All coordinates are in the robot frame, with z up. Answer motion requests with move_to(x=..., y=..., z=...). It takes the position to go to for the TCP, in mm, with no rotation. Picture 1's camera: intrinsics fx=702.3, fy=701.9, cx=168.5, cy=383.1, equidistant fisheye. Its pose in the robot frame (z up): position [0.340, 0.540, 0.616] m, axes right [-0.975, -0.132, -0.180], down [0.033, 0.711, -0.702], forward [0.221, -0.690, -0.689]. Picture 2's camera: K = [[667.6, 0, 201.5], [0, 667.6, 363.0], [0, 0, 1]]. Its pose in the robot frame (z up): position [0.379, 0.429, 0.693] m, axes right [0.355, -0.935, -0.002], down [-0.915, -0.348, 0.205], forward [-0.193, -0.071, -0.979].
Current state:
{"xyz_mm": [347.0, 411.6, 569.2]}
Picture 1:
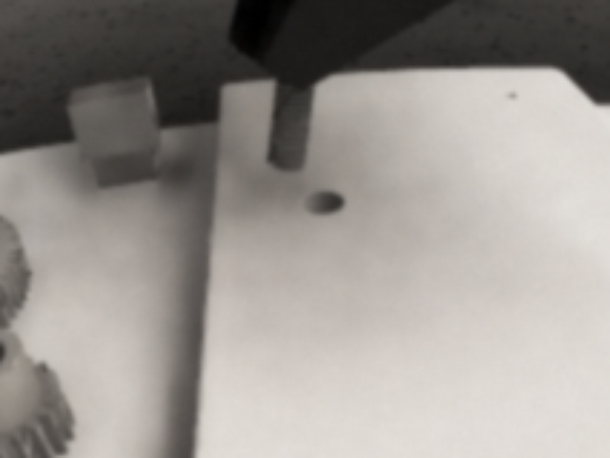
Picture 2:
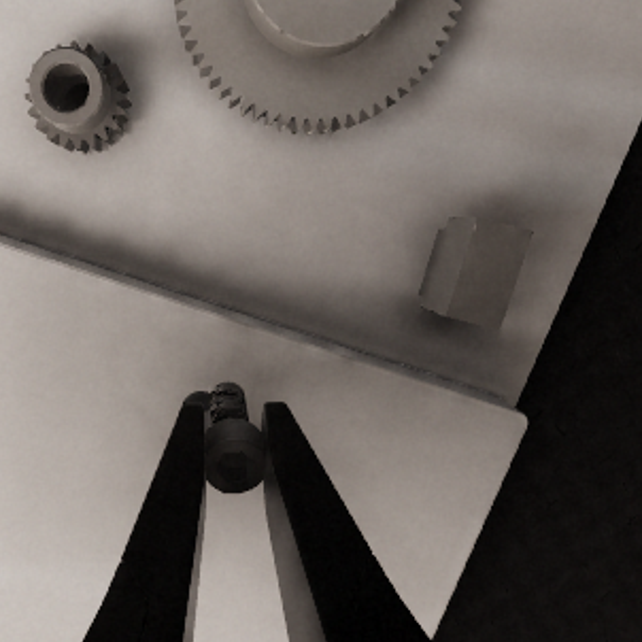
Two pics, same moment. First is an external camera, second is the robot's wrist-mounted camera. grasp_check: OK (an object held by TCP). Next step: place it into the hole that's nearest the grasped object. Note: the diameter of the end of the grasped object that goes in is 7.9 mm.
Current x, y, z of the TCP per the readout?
[347.0, 411.6, 569.2]
